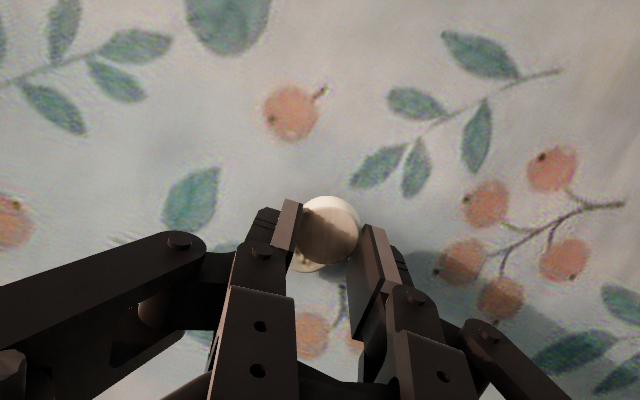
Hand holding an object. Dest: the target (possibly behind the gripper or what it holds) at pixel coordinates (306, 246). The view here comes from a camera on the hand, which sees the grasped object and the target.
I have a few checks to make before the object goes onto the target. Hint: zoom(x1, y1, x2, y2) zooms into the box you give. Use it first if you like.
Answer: zoom(230, 100, 450, 320)
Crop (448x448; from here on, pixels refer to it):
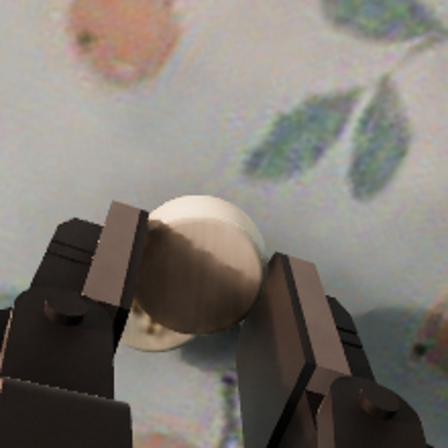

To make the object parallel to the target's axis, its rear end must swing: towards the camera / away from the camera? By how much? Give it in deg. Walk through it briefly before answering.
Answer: If it were straight, the object would be seen about 19° from end-on
It's seen about 26° from end-on
Its rear end leans 26 - 19 = 7° away from the camera, so its leading end points towards the camera
Answer: towards, 7°

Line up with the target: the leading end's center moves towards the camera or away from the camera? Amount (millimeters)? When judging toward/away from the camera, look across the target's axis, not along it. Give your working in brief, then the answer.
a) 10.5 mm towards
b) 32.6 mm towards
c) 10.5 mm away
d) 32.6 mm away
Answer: Leading end at (198, 253), target at (155, 299)
Gap along the axis ≈ 5.3 mm
Pushed straight on, it lands at (196, 244)
Its miss has a component of 51.3 px towards the camera
Scale that way ≈ 4.87 px/mm
Offset = 51.3 / 4.87 = 10.5 mm
Answer: c

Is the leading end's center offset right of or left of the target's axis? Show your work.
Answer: Leading end at (198, 253), target at (155, 299)
Gap along the axis ≈ 5.3 mm
Pushed straight on, it lands at (196, 244)
Its miss has a component of 45.1 px right
Scale that way ≈ 5.18 px/mm
Offset = 45.1 / 5.18 = 8.7 mm
Answer: right

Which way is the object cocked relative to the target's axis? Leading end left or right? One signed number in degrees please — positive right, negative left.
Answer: 3
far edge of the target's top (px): (160, 355)
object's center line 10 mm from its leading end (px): (198, 278)
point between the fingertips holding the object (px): (193, 296)
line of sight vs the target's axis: 22°
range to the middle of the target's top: 15.3 cm
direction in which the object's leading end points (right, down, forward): [0.01, -0.37, 0.93]
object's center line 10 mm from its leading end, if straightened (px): (201, 272)
